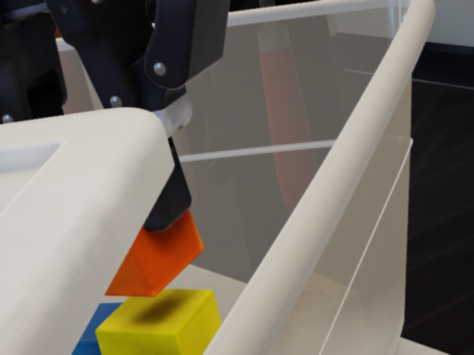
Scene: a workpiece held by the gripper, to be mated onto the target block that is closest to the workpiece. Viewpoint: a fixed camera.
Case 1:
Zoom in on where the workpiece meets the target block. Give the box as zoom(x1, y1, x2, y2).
zoom(30, 135, 250, 355)
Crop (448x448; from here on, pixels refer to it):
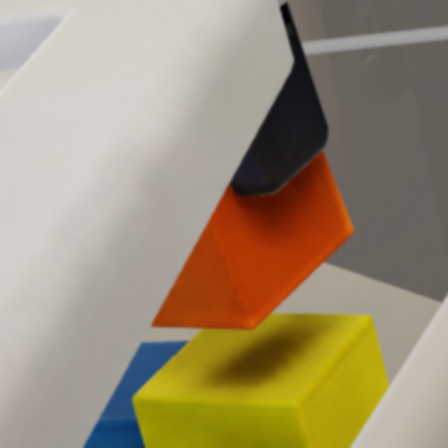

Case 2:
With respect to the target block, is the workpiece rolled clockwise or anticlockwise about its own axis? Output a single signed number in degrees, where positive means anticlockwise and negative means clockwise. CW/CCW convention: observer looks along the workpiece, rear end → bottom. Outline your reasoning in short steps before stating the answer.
Across its bottom, its midline runs from (184, 330) to (290, 231)
Matched to the target block, that would run from (196, 330) to (278, 231)
So it's rolled about 10° clockwise
Answer: -10

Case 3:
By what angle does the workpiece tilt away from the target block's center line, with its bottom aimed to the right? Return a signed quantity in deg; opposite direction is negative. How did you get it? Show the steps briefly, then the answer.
Bottom at (238, 279)
10 mm back along its center line: (217, 226)
If it were straight, that would be at (225, 223)
The difference has a component of 8.2 px to the left
At about 6.31 px/mm, that's 8.2 / 6.31 = 1.3 mm
Its rear end leans asin(1.3 / 10) = 7° that way, so its bottom points to the right
Answer: 7

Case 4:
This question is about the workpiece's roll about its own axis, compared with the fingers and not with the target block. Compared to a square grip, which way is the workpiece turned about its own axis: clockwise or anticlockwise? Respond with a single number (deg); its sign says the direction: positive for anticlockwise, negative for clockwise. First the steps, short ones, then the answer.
Across its bottom, its midline runs from (184, 330) to (290, 231)
Square in the fingers, that would run from (195, 330) to (279, 231)
So it's rolled about 9° clockwise
Answer: -9

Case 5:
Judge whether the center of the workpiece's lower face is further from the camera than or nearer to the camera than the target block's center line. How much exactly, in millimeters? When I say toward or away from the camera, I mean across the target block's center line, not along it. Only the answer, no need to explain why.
Further, 0.1 mm

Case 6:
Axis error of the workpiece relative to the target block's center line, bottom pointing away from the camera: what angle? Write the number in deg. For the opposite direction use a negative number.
1

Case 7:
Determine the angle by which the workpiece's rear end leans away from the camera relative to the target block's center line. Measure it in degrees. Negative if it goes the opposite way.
-1

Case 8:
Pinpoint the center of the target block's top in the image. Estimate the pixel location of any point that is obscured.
(254, 352)

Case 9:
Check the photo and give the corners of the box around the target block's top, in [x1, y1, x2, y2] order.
[128, 309, 376, 400]

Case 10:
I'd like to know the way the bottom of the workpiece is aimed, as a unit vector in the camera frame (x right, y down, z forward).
[0.31, 0.88, 0.36]

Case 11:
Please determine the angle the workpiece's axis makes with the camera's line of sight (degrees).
66 degrees

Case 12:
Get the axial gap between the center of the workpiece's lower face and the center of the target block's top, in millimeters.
13.0 mm

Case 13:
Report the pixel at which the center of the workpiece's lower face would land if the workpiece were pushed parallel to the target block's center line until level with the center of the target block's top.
(255, 351)

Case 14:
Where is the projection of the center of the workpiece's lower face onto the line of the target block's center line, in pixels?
(237, 280)
